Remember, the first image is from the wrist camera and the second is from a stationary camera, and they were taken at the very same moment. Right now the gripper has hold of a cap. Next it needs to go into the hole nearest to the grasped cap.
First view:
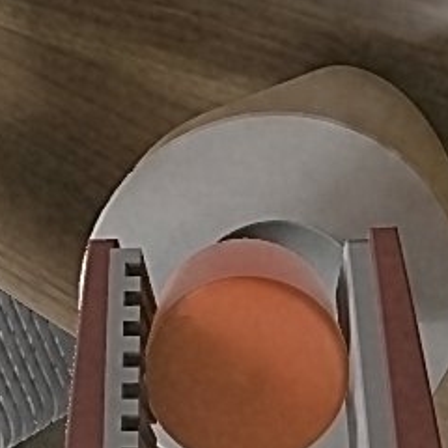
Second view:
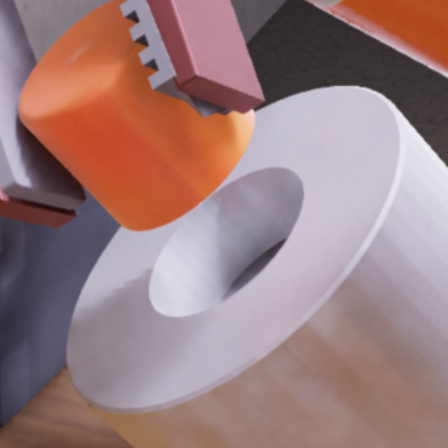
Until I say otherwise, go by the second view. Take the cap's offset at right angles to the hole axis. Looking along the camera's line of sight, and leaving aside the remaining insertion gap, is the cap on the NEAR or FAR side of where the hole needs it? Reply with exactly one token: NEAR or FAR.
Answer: NEAR
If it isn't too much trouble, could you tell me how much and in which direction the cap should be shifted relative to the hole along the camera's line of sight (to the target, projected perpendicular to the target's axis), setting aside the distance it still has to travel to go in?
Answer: 5.2 mm away from the camera
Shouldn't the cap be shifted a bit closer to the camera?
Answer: No
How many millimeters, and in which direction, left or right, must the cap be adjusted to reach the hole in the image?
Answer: 3.8 mm, left
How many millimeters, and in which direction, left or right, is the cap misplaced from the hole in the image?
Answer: 3.8 mm, right
